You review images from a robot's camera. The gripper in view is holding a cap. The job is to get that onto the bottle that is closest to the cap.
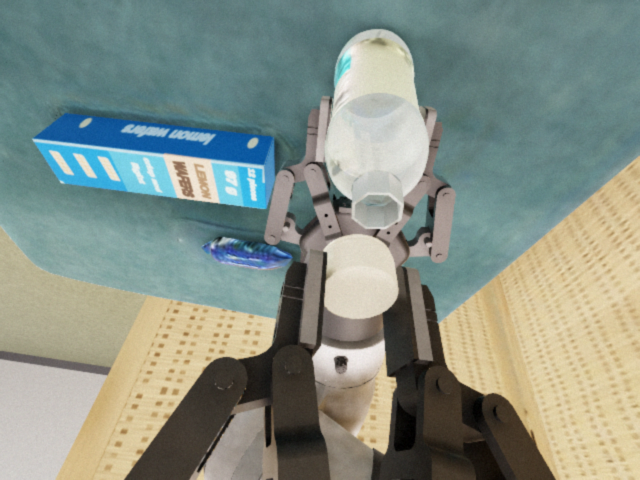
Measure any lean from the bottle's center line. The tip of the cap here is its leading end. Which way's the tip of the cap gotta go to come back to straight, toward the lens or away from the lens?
Toward

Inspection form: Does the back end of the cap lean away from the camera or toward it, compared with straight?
The back end leans 9° toward the camera.

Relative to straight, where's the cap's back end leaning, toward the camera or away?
It's leaning toward the camera.

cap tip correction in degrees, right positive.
5

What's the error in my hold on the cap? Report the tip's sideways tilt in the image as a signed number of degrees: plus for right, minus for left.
-5°

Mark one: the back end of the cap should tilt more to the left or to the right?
left

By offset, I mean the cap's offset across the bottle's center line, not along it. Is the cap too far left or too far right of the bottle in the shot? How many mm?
Left, 9.6 mm

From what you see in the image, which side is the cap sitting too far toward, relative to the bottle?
The left
